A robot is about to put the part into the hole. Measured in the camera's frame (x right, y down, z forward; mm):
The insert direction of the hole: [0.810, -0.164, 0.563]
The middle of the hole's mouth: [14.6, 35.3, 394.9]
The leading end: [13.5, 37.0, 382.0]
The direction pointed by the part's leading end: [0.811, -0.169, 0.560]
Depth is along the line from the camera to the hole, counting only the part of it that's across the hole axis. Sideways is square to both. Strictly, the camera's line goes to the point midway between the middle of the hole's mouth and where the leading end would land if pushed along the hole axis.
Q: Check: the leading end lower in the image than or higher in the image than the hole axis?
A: lower
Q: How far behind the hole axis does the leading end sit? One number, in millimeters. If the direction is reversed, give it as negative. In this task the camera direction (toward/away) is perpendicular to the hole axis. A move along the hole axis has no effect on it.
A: -9.6
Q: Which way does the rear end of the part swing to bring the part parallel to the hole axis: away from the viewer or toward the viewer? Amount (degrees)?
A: 0°
